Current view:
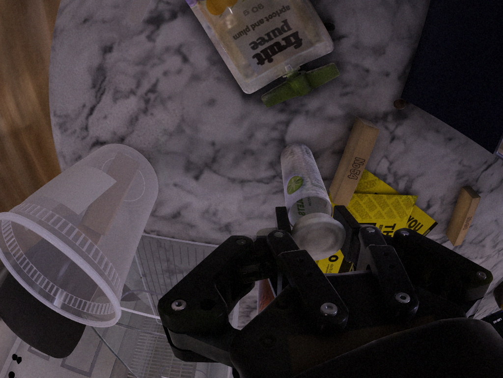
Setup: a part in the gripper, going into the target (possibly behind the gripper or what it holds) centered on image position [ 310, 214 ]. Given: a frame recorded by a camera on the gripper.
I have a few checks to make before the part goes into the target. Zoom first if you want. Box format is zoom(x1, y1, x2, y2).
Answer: zoom(280, 180, 380, 280)
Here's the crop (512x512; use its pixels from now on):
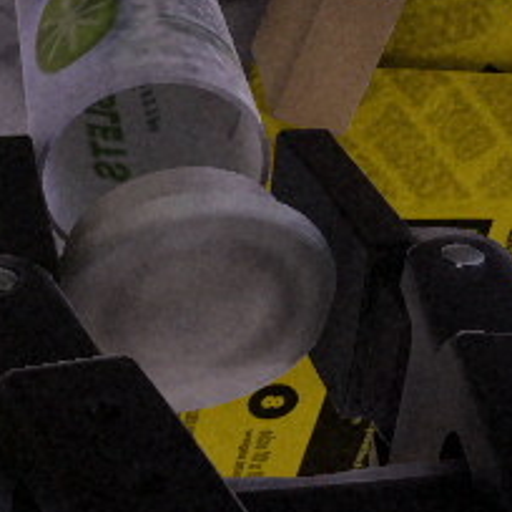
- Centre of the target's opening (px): [153, 175]
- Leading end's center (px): [175, 253]
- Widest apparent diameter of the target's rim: 222 px
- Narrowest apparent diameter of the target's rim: 172 px
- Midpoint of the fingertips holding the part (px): [148, 199]
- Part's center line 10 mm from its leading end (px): [189, 315]
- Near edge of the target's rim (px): [133, 85]
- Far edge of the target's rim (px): [170, 256]
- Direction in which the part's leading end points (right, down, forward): [0.01, -0.59, 0.81]
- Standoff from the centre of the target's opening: 11 mm
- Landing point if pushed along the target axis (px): [162, 194]
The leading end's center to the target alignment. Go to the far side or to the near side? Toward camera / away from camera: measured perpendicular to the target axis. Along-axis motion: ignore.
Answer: Near side
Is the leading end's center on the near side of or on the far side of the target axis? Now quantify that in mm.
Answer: 3 mm to the far side
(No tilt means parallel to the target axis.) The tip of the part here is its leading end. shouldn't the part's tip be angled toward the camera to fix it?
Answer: no
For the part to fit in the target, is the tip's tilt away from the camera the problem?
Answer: No
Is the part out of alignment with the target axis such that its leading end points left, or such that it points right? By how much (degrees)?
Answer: 1 deg left
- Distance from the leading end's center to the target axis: 3 mm
